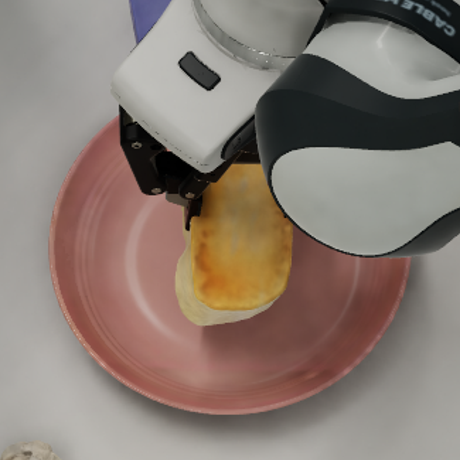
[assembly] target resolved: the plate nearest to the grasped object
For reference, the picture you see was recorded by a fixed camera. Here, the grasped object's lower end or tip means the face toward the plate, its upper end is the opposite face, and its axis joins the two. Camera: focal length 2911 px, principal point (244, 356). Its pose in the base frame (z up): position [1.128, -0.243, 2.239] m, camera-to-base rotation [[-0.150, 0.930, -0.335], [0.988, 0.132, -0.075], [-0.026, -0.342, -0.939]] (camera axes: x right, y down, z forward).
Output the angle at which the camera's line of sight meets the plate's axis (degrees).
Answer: 22 degrees
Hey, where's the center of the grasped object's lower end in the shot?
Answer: (229, 229)
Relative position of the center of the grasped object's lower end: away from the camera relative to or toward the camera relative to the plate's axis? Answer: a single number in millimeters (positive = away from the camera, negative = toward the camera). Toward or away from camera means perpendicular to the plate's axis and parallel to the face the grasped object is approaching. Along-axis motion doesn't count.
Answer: +1.0
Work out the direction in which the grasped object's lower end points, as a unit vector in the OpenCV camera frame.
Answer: [-0.15, 0.20, 0.97]
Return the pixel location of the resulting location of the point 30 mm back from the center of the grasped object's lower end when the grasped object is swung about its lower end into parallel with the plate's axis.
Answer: (227, 207)
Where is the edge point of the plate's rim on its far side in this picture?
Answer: (216, 82)
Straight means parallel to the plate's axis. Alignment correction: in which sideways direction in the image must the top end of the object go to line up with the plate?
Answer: Left
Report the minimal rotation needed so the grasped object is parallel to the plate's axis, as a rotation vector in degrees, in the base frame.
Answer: [11, -7, 0]
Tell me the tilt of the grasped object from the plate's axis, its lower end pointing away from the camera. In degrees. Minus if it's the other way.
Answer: +9
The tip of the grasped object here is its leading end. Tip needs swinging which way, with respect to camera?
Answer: Toward the camera.
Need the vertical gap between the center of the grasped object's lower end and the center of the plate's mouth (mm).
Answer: 16.2 mm
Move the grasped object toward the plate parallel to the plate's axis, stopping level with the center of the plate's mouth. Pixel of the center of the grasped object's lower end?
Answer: (230, 240)
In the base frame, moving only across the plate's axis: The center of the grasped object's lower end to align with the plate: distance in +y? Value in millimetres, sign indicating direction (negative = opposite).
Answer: 0.0
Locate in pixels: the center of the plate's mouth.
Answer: (229, 242)
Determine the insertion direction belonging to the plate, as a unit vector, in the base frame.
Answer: [0.00, 0.00, -1.00]
